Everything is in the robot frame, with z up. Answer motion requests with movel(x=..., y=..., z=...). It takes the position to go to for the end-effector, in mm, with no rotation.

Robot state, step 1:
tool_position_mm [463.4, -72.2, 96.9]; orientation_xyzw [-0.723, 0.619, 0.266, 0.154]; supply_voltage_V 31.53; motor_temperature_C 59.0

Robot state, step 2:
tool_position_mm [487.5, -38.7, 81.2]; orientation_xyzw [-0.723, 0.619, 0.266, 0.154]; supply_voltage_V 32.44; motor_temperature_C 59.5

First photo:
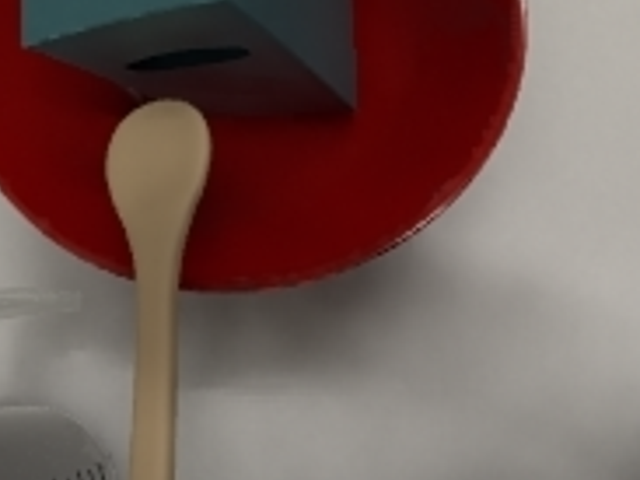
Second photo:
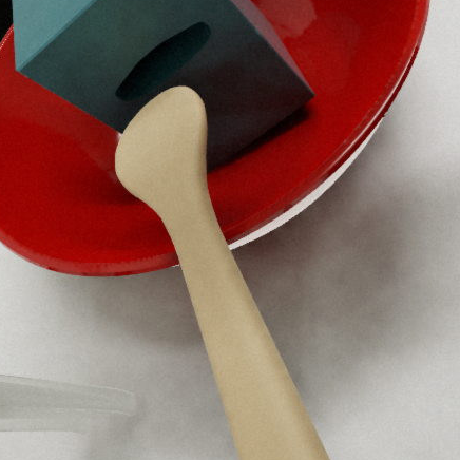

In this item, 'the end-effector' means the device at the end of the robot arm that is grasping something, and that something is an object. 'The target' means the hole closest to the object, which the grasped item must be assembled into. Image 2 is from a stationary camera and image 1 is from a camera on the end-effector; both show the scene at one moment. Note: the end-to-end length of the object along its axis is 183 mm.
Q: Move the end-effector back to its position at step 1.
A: movel(x=463.4, y=-72.2, z=96.9)
